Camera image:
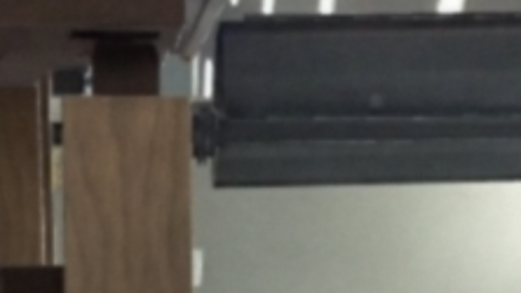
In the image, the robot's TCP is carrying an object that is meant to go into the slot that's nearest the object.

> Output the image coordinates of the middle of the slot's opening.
(113, 35)

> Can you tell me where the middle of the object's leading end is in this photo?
(124, 46)

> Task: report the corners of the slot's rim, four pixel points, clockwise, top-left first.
(69, 31), (156, 31), (154, 39), (71, 38)

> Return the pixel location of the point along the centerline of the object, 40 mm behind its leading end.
(128, 271)

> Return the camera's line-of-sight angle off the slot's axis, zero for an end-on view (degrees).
78°

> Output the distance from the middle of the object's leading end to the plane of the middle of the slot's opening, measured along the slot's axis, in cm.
0.07 cm

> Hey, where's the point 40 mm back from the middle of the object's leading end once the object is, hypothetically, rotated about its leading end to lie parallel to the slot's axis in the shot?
(128, 272)

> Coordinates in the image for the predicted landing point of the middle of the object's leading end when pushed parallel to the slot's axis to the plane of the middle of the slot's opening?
(124, 42)

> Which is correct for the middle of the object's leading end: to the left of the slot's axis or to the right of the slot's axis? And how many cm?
Right, 0.20 cm

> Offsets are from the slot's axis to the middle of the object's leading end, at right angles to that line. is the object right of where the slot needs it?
yes

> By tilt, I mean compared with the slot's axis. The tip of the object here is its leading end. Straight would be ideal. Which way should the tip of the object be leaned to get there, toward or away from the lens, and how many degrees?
Toward the lens, 11°

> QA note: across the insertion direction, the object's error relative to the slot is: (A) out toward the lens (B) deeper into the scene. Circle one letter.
B

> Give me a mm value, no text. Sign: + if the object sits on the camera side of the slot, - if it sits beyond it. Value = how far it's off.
-5.4

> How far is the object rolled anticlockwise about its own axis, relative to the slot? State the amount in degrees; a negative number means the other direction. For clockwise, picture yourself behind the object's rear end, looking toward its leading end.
0
